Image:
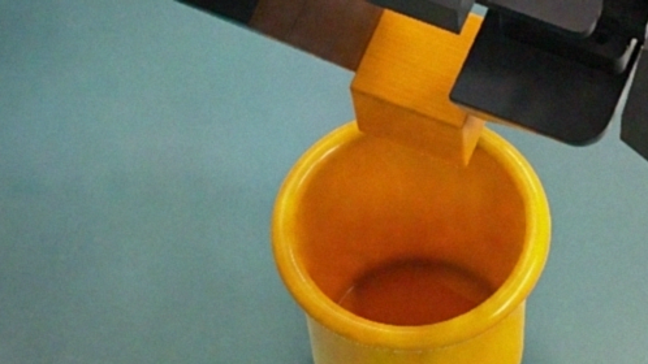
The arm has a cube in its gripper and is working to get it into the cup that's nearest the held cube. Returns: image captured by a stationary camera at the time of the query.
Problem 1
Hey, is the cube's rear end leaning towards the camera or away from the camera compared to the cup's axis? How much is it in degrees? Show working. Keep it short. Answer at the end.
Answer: If it were straight, the cube would be seen about 34° from end-on
It's seen about 22° from end-on
Its rear end leans 34 - 22 = 12° towards the camera, so its leading end points away from the camera
So: 12° towards

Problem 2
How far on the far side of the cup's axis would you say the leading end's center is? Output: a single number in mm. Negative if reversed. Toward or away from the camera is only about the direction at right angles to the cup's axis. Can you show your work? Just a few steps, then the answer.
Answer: Leading end at (432, 100), cup at (410, 222)
Gap along the axis ≈ 6.4 mm
Pushed straight in, it lands at (433, 116)
Its miss has a component of 104.4 px away from the camera
Scale that way ≈ 3.88 px/mm
Offset = 104.4 / 3.88 = 26.9 mm
So: 26.9

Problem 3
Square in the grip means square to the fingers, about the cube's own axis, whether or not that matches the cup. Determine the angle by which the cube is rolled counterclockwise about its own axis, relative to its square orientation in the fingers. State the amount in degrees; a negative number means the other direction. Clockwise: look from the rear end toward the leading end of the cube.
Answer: 0

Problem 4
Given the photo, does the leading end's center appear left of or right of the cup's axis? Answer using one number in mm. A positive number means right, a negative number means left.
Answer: 6.3

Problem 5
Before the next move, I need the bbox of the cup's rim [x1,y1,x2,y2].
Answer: [292, 123, 528, 326]

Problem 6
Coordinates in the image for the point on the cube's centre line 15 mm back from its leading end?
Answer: (429, 74)

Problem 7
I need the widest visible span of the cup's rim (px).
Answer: 237

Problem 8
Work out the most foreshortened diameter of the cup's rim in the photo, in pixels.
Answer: 201

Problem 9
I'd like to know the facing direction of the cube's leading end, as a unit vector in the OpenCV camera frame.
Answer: [0.05, 0.32, 0.95]

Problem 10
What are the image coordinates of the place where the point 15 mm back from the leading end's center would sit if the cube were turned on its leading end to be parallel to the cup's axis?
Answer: (430, 61)
